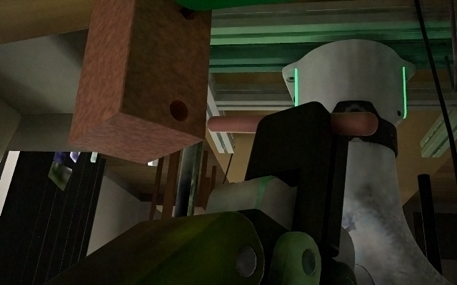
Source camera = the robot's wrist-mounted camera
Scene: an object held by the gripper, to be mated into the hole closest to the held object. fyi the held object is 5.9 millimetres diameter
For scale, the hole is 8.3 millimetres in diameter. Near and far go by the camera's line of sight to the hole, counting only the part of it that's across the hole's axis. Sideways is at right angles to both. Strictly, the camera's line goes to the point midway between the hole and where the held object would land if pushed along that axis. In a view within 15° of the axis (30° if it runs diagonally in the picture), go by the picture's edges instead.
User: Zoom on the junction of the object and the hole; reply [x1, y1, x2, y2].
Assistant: [150, 60, 290, 200]
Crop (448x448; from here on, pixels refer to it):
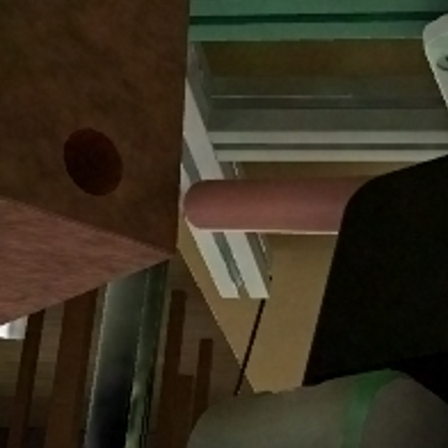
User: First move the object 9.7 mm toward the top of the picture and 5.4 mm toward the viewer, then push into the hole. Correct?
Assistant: No. Tilt the object's tail end 14 deg toward the top of the picture and 9 deg away from the viewer, pivoting on its leading end. Then make that move, and push it straight in.
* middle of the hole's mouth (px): (93, 162)
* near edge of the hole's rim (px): (68, 173)
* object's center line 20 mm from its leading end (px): (313, 204)
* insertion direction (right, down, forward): [-0.66, 0.25, 0.71]
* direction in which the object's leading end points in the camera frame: [-0.64, -0.03, 0.76]
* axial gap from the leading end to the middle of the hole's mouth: 6.8 mm
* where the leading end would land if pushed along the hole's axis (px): (160, 221)
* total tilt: 16 deg
